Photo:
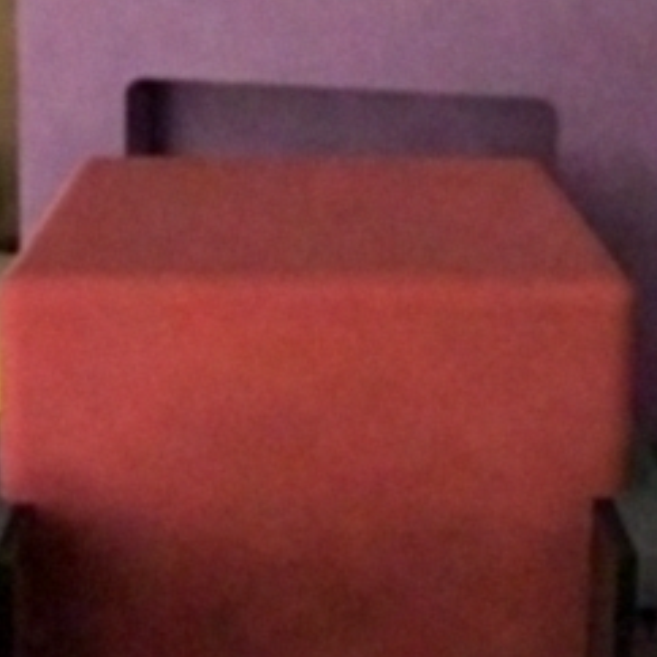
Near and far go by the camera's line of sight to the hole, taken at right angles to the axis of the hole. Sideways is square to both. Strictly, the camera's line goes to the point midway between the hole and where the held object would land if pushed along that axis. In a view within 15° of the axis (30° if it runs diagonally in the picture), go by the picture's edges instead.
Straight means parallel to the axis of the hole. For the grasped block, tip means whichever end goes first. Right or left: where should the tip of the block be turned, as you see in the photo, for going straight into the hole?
right
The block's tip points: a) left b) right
a
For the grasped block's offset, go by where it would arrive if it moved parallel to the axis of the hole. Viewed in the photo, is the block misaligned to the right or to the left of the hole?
Right
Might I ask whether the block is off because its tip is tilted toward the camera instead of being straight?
No
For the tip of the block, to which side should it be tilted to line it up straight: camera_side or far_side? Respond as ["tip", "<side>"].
["tip", "camera_side"]
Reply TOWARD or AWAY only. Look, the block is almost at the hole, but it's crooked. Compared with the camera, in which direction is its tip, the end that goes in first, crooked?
AWAY
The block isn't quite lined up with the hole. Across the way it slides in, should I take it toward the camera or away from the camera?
toward
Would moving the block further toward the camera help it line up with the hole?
Yes
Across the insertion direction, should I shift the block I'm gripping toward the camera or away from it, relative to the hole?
I should shift it toward the camera.
